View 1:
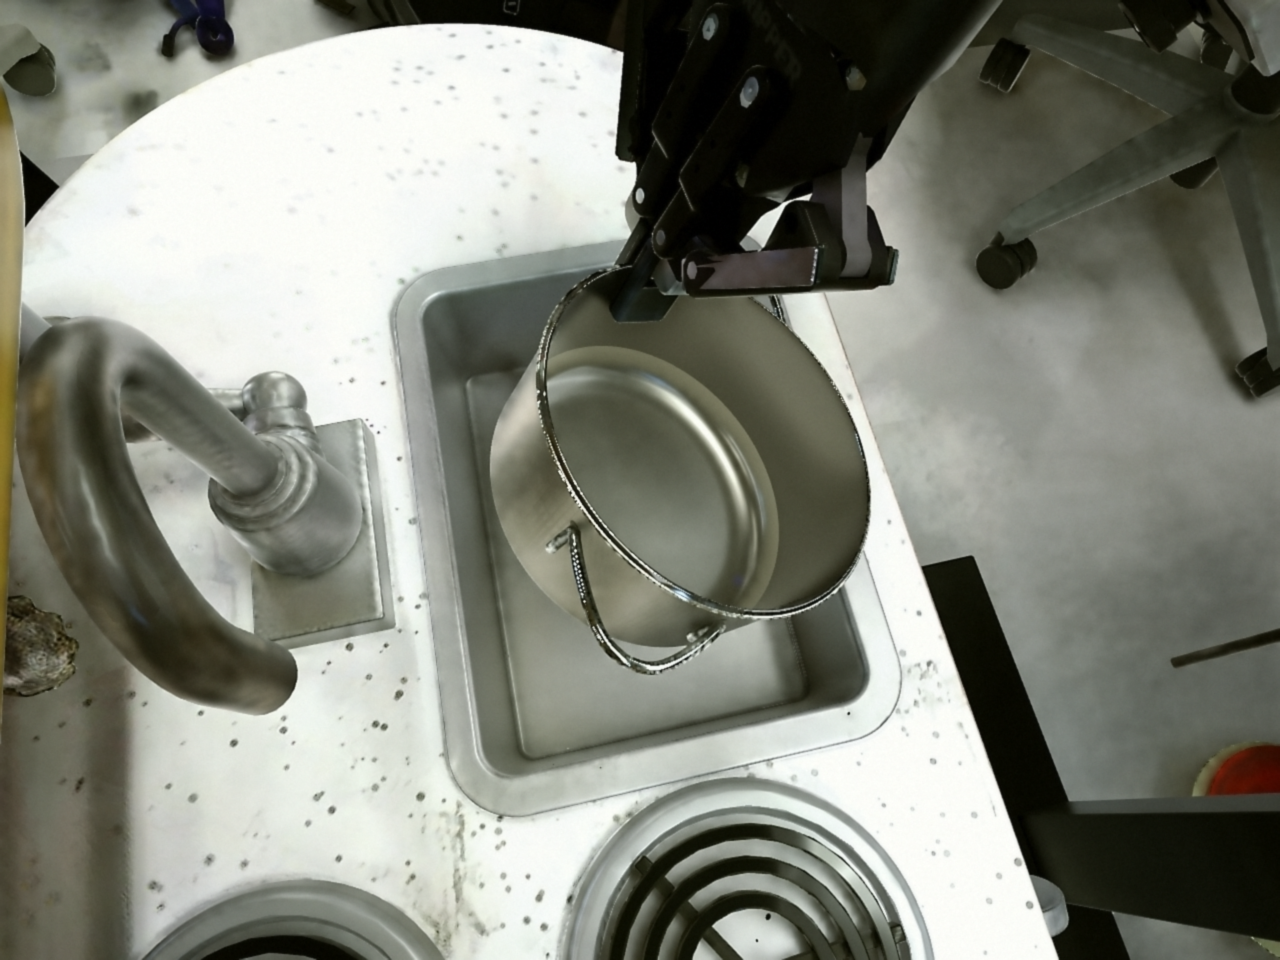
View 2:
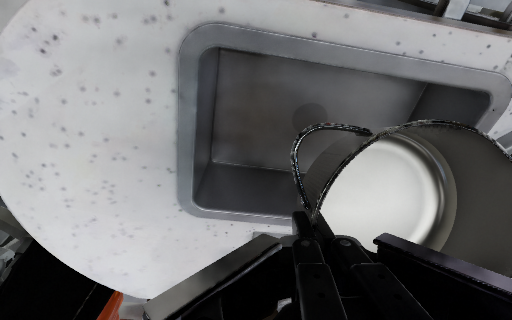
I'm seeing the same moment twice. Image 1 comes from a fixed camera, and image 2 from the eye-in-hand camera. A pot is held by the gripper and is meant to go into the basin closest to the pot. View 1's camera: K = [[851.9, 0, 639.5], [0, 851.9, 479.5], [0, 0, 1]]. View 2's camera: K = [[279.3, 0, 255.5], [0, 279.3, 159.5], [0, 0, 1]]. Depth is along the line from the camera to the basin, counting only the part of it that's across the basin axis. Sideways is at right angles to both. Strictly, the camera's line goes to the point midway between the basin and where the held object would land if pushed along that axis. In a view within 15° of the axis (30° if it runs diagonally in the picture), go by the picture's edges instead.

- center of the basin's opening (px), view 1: (625, 480)
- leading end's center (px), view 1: (628, 501)
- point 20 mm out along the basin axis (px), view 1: (626, 463)
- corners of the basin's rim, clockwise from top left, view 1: (414, 297), (735, 245), (875, 697), (482, 785)
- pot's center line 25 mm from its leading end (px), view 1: (662, 473)
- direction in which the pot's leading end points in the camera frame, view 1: [-0.50, 0.42, 0.76]
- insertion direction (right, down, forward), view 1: [-0.03, 0.37, 0.93]
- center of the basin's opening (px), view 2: (324, 159)
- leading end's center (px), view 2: (368, 204)
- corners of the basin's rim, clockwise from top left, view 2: (200, 43), (499, 94), (400, 230), (191, 209)
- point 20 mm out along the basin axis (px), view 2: (330, 174)
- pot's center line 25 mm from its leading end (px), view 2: (386, 215)
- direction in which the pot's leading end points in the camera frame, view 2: [-0.10, -0.14, 0.99]
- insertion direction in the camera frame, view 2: [-0.02, -0.59, 0.80]
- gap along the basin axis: 0.0461 m
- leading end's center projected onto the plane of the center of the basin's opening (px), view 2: (351, 167)
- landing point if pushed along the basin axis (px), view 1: (626, 538)
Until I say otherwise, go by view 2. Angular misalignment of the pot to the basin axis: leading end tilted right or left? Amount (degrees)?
left, 17°
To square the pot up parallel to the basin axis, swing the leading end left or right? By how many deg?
right, 17°
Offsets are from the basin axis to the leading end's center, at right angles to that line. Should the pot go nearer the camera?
Yes
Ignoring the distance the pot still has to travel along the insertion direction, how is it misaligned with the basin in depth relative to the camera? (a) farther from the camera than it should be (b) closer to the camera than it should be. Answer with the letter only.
a
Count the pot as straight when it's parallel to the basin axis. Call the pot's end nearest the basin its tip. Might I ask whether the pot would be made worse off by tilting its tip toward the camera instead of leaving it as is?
No
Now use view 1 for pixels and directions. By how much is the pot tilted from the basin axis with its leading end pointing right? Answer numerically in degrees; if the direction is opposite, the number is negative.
-28
